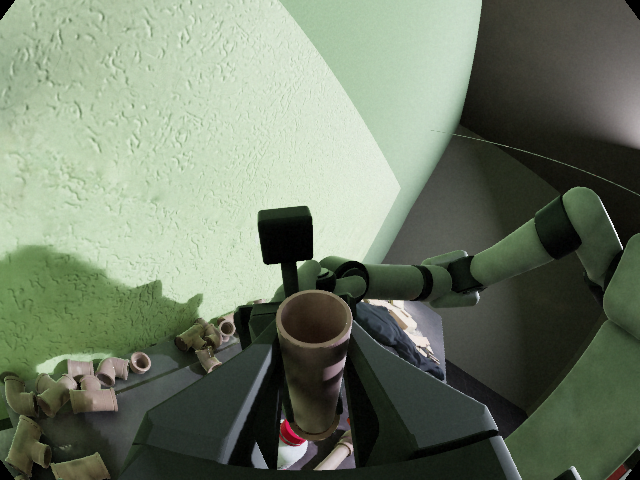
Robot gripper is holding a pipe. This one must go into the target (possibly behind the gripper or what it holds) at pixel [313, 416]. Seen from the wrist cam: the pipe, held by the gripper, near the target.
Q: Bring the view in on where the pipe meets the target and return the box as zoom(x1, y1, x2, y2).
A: zoom(240, 340, 360, 460)
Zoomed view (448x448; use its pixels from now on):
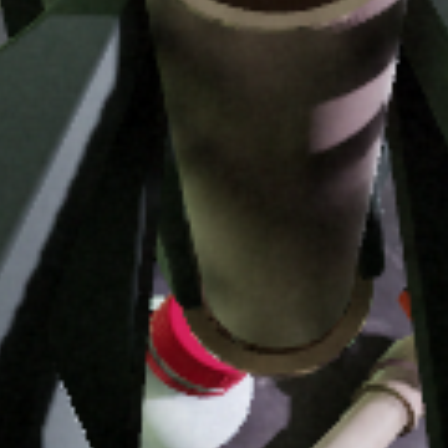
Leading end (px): [278, 281]
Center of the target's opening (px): [275, 284]
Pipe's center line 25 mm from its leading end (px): [277, 235]
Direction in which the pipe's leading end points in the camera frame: [-0.01, 0.82, 0.57]

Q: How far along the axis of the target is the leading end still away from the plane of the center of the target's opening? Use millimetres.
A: Unclear from nearly end-on: roughly 1 to 22 mm. A side view would settle it.
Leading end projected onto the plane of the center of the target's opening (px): [278, 293]
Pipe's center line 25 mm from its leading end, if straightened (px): [276, 245]

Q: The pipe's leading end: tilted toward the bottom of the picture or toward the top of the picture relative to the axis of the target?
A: Down

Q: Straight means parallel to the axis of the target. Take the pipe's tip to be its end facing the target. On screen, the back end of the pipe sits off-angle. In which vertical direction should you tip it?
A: Down

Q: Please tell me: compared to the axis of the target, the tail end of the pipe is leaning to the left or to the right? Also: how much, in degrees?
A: 0°

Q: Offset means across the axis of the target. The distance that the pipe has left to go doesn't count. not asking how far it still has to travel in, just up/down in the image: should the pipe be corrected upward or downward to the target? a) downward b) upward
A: b
